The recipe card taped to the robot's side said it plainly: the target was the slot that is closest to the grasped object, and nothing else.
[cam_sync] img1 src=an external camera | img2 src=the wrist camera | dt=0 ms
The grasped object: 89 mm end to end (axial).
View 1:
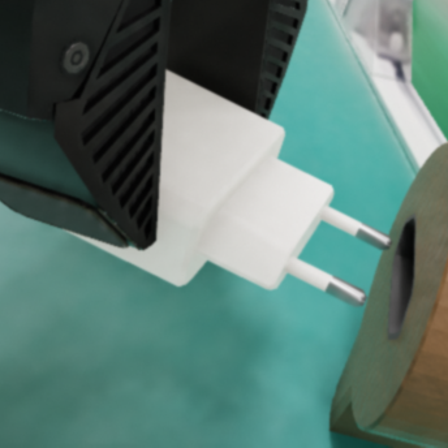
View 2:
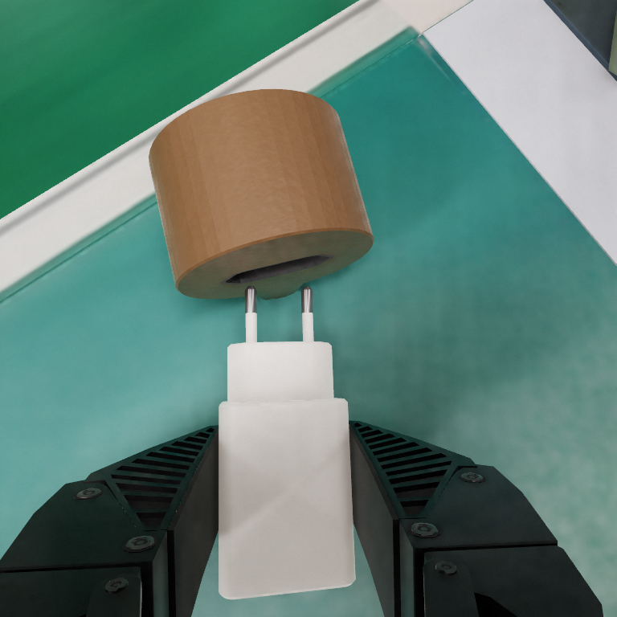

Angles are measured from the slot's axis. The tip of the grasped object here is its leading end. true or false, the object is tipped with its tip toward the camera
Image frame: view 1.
true
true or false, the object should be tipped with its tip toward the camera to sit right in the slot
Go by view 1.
false
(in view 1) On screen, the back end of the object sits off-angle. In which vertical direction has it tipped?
Up
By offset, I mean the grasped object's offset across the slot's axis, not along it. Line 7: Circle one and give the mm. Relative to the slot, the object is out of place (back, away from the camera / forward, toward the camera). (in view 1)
Back, away from the camera, 2.5 mm
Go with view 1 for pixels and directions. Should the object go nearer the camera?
Yes
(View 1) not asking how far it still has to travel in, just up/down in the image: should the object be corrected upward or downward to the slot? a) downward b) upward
b
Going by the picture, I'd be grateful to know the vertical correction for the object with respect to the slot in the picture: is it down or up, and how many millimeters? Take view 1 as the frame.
Up, 1.8 mm
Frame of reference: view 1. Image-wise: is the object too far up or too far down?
Too far down
